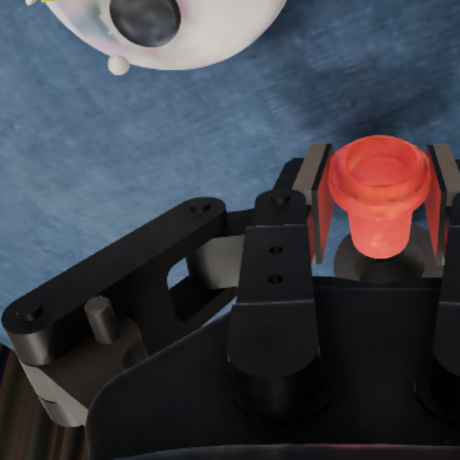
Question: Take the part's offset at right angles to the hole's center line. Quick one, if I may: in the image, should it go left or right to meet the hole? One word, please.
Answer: right
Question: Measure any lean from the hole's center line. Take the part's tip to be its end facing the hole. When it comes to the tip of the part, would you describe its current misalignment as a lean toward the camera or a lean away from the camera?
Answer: Toward
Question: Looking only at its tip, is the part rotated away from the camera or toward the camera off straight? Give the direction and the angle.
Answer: Toward the camera, 8.6°
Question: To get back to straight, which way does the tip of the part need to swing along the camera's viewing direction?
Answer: Away from the camera
